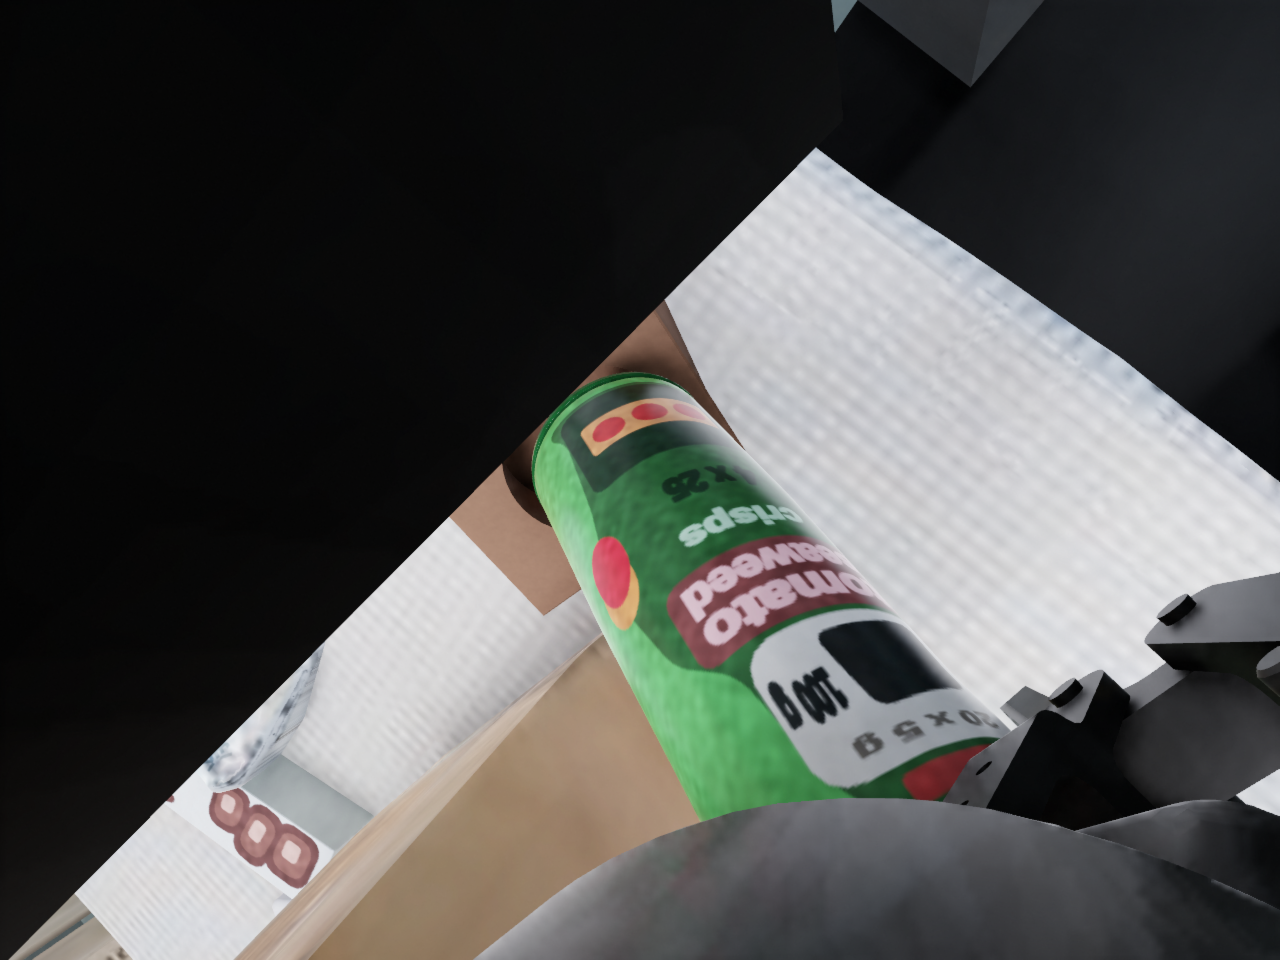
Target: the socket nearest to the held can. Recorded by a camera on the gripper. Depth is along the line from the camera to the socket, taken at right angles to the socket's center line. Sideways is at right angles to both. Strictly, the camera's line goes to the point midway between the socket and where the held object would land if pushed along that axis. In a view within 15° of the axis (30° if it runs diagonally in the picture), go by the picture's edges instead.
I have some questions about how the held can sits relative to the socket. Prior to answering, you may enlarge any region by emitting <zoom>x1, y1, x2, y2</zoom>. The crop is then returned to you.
<zoom>360, 210, 1020, 870</zoom>
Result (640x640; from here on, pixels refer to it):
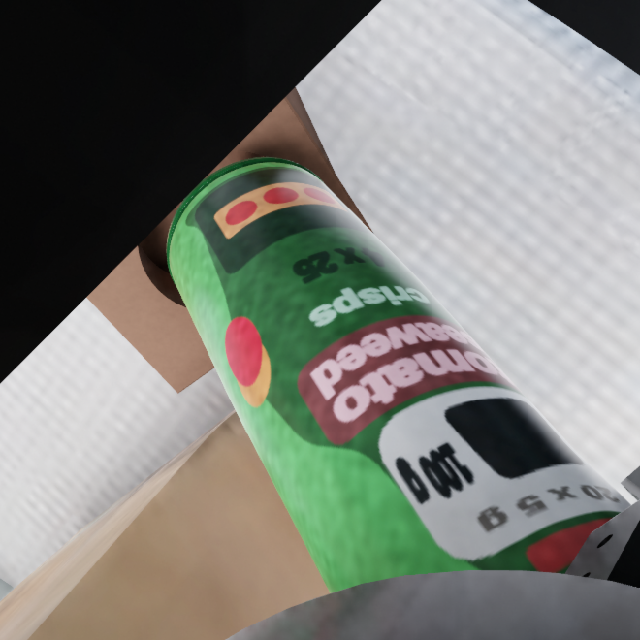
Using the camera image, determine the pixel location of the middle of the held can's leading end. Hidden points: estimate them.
(252, 237)
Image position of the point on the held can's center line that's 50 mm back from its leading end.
(301, 309)
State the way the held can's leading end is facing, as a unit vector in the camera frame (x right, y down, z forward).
[-0.34, -0.50, 0.80]
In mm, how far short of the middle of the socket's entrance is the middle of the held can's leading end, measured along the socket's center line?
13.4 mm
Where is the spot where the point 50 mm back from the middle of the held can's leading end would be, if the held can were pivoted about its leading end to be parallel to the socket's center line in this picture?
(286, 297)
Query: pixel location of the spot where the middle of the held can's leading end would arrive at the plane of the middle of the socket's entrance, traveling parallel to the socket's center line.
(244, 224)
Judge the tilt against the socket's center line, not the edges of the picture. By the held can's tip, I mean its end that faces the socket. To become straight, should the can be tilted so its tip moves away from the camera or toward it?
It should be tilted so its tip moves away from the camera.
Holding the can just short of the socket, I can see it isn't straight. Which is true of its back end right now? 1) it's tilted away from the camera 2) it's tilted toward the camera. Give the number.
1
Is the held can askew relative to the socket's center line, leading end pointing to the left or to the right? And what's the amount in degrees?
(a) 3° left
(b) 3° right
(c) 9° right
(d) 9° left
a
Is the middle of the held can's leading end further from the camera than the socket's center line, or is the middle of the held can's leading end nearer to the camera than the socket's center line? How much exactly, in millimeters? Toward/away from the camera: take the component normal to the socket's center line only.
Nearer, 0.5 mm
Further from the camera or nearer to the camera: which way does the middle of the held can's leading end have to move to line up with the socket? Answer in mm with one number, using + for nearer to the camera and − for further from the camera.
-0.5
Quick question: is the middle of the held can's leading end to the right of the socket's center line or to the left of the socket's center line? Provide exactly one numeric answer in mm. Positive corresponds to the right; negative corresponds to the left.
8.4
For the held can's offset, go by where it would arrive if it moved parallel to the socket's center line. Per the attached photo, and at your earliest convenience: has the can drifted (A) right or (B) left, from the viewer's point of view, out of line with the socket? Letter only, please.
A
